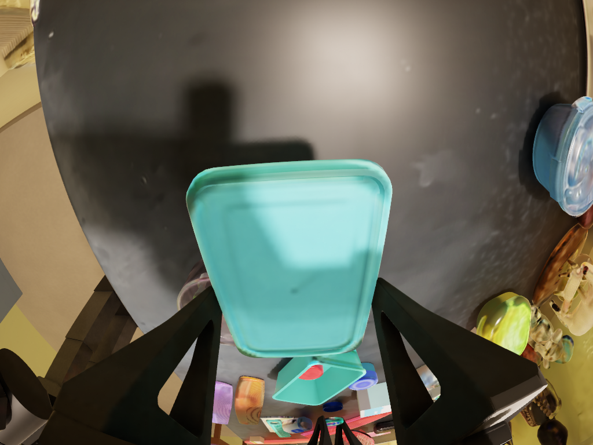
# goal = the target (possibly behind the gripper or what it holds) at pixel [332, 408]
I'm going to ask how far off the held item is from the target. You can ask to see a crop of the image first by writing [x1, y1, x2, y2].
[270, 345, 370, 445]
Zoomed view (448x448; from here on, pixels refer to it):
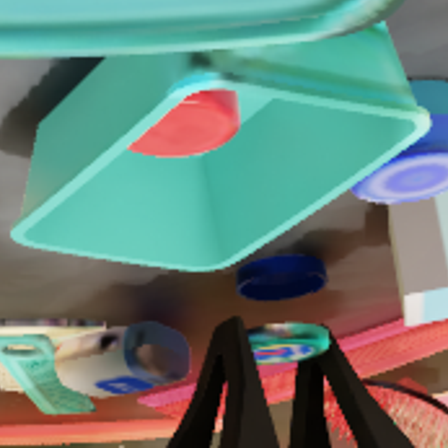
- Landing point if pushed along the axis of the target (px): x=274, y=290
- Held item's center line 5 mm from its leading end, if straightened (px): x=280, y=349
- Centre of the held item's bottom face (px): x=279, y=337
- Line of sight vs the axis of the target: 71.0°
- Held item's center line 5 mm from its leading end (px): x=279, y=349
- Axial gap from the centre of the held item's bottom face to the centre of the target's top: 2.0 cm
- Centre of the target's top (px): x=281, y=287
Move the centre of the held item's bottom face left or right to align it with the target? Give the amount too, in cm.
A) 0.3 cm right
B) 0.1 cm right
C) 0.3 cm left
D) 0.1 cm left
A
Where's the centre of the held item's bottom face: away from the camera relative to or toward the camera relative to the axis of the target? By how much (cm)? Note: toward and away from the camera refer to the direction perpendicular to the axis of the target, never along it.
Can't tell exactly from this view: probably between 0.7 cm toward and 0.7 cm away. A closer look or another angle would help.
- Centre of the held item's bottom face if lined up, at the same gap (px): x=286, y=334
